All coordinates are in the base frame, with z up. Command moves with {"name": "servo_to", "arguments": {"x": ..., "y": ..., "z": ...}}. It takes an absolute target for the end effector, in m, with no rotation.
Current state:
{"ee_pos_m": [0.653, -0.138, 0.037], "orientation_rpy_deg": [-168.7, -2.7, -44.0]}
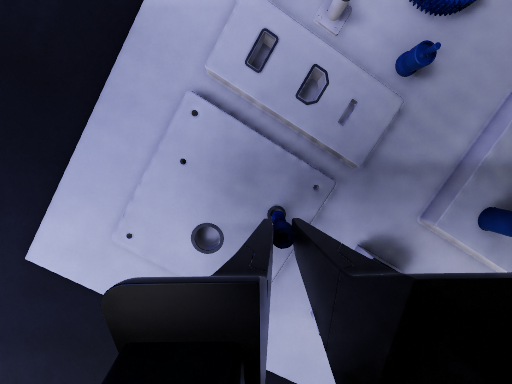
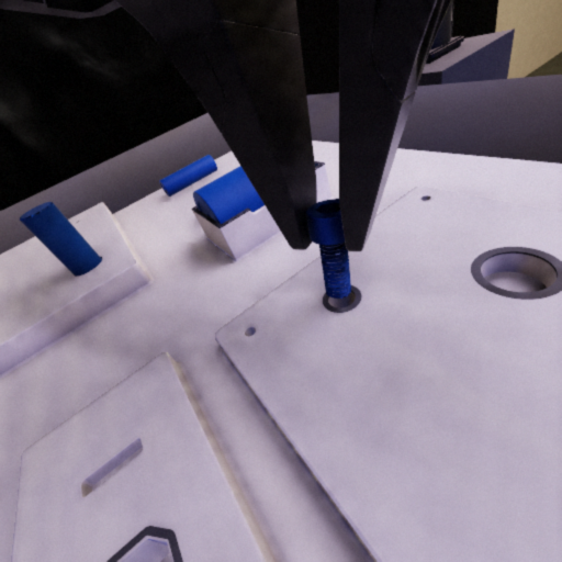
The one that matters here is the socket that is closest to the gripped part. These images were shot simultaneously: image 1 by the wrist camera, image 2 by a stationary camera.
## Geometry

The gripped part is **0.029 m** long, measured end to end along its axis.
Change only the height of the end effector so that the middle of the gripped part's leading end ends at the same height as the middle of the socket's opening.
{"name": "servo_to", "arguments": {"x": 0.653, "y": -0.138, "z": 0.034}}
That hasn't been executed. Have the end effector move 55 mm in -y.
{"name": "servo_to", "arguments": {"x": 0.653, "y": -0.193, "z": 0.037}}
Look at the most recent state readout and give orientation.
[-168.7, -2.7, -44.0]
